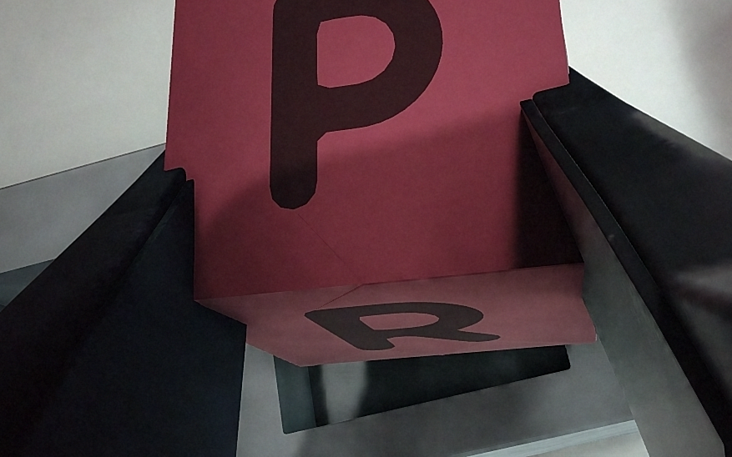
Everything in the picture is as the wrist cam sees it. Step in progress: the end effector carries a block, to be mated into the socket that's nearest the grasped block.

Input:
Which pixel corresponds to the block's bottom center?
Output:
(435, 212)
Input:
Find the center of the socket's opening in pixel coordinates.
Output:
(397, 262)
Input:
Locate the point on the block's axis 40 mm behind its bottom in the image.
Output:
(377, 115)
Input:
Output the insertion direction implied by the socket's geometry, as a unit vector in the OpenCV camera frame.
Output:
[0.20, 0.34, 0.92]
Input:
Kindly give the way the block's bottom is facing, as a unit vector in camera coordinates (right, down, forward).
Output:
[0.20, 0.34, 0.92]
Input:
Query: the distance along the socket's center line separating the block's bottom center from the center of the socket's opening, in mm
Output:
9 mm
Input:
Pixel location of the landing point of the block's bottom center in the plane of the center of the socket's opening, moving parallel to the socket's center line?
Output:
(444, 227)
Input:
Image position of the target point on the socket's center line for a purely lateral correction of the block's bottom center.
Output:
(385, 248)
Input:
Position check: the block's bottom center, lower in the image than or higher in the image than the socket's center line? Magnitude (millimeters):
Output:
higher, 6 mm
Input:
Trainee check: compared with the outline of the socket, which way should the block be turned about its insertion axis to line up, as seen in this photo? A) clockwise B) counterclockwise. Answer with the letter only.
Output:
B
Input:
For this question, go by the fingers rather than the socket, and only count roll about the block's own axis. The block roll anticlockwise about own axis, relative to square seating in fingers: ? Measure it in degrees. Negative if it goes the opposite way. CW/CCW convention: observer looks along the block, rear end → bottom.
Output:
-8
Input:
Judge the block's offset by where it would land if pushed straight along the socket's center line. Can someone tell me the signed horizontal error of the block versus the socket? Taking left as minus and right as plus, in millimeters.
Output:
+9 mm
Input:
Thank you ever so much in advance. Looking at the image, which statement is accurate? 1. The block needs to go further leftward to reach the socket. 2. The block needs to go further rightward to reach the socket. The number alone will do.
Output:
1
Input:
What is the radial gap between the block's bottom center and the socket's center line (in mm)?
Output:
11 mm
